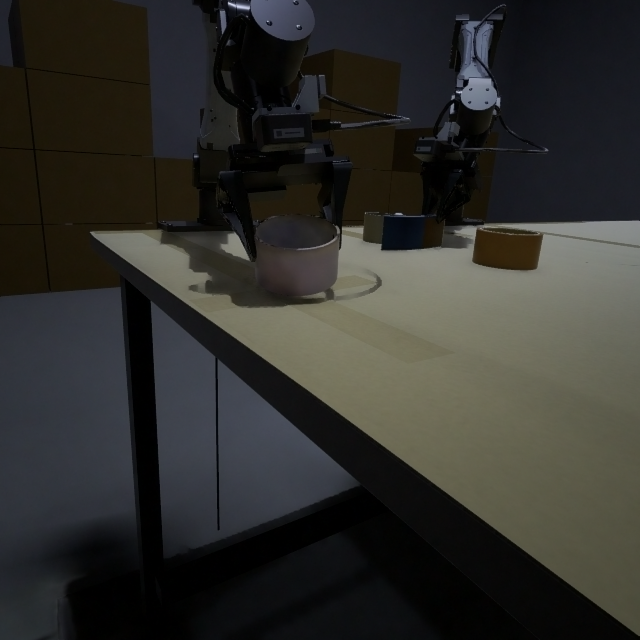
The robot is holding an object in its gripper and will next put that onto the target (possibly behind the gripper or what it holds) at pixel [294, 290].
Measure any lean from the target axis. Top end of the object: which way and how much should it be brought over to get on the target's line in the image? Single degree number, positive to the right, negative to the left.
2°
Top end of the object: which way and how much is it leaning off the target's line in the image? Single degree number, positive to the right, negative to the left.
-2°
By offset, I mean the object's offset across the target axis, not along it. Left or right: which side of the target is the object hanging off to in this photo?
right
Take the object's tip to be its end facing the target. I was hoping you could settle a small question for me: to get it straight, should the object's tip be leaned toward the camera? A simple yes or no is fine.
Yes
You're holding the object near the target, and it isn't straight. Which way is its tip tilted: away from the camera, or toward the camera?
away
